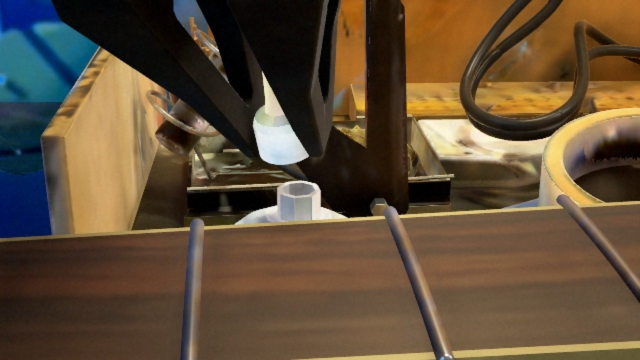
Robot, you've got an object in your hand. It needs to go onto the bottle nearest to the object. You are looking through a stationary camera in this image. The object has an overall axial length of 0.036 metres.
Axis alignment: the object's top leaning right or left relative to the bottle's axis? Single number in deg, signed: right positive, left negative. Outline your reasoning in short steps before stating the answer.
Bottom at [288, 147]
10 mm back along its center line: [281, 117]
If it were straight, that would be at [288, 113]
The difference has a component of 6.2 px left
At about 3.67 px/mm, that's 6.2 / 3.67 = 1.7 mm
Its top leans asin(1.7 / 10) = 10° that way, so its bottom points right
Answer: -10
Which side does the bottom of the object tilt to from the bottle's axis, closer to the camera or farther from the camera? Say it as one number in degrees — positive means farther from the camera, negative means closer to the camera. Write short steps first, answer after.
If it were straight, the object would be seen about 69° from end-on
It's seen about 58° from end-on
Its top leans 69 - 58 = 11° closer to the camera, so its bottom points farther from the camera
Answer: 11
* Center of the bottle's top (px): [298, 189]
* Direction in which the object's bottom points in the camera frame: [0.16, 0.81, 0.56]
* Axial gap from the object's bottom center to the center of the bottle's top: 12.7 mm
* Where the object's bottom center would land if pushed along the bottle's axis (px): [288, 189]
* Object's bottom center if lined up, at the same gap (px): [298, 147]
